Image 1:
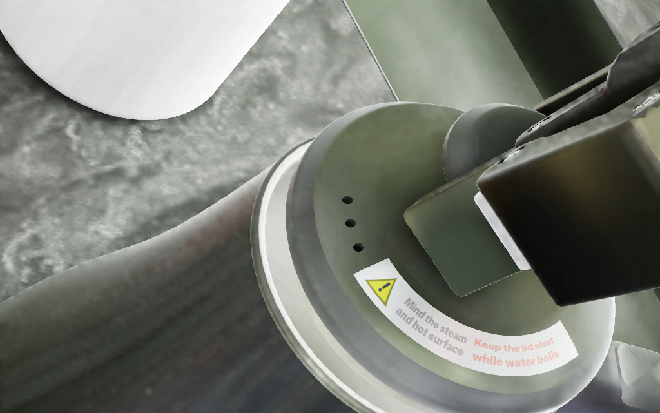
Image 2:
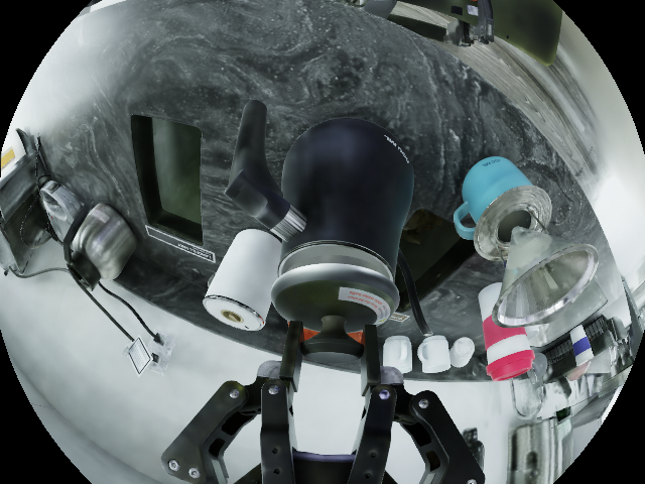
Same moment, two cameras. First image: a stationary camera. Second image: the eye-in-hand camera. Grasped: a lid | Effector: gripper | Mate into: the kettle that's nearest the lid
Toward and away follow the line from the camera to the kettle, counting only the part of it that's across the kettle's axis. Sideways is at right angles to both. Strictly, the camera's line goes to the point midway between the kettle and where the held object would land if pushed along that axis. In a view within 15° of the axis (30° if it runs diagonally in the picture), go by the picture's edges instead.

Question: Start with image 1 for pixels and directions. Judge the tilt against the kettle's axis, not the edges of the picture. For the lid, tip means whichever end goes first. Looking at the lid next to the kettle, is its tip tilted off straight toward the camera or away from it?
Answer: Its tip is tilted off away from the camera.

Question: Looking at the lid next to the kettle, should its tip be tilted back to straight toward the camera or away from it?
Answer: Its tip should be tilted back toward the camera.

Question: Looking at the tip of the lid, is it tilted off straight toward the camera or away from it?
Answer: Away

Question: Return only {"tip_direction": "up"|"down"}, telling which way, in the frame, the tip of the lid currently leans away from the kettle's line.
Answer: {"tip_direction": "down"}

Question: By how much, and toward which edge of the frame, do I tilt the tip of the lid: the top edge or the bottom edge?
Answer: 4° toward the top edge

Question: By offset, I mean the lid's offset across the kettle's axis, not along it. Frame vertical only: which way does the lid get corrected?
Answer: Toward the top
